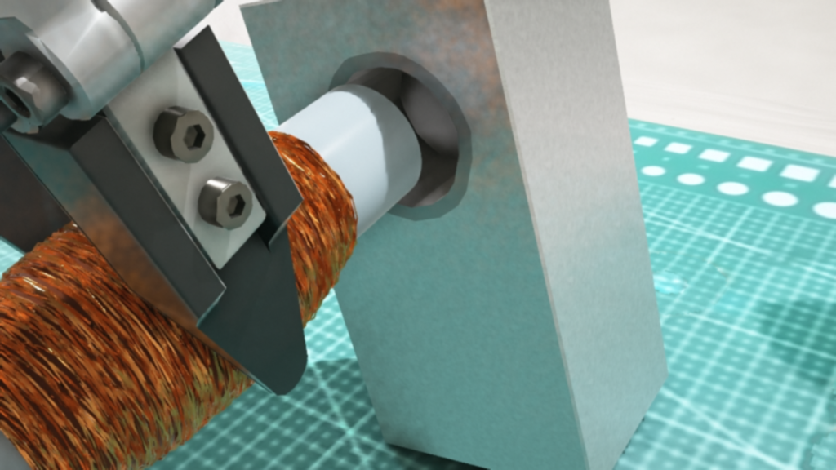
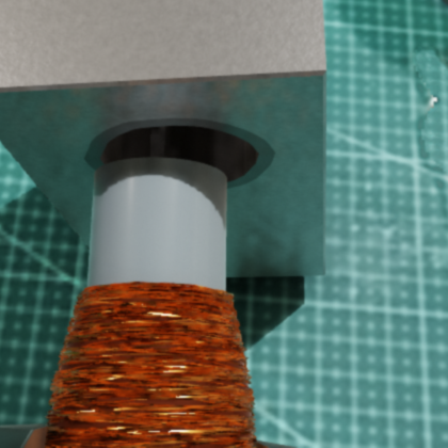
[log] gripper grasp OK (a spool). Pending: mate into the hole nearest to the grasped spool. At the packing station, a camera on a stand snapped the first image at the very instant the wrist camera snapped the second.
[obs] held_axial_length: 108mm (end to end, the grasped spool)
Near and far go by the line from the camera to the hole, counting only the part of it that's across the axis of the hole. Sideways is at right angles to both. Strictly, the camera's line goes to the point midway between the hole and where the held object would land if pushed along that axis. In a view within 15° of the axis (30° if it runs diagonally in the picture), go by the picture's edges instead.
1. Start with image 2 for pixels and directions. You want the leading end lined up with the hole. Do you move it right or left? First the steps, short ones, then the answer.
Leading end at x=160, y=177, hole at x=179, y=158
Gap along the axis ≈ 4.1 mm
Pushed straight in, it lands at x=161, y=157
Its miss has a component of 17.9 px left
Scale that way ≈ 5.27 px/mm
Offset = 17.9 / 5.27 = 3.4 mm
Final answer: right
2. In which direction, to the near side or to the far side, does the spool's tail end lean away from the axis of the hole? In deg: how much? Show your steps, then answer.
If it were straight, the spool would be seen about 68° from end-on
It's seen about 73° from end-on
Its tail end leans 73 - 68 = 5° to the far side, so its leading end points to the near side
Final answer: far side, 5°
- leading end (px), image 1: x=368, y=142
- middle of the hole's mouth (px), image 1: x=395, y=138
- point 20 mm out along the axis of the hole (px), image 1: x=331, y=180
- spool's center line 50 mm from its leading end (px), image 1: x=181, y=290
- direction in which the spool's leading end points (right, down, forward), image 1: [0.55, -0.53, 0.64]
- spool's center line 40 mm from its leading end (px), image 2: x=151, y=400
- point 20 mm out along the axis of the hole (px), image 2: x=176, y=260
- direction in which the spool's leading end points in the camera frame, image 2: [0.03, -0.94, 0.33]
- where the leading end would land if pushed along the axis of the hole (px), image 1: x=381, y=134
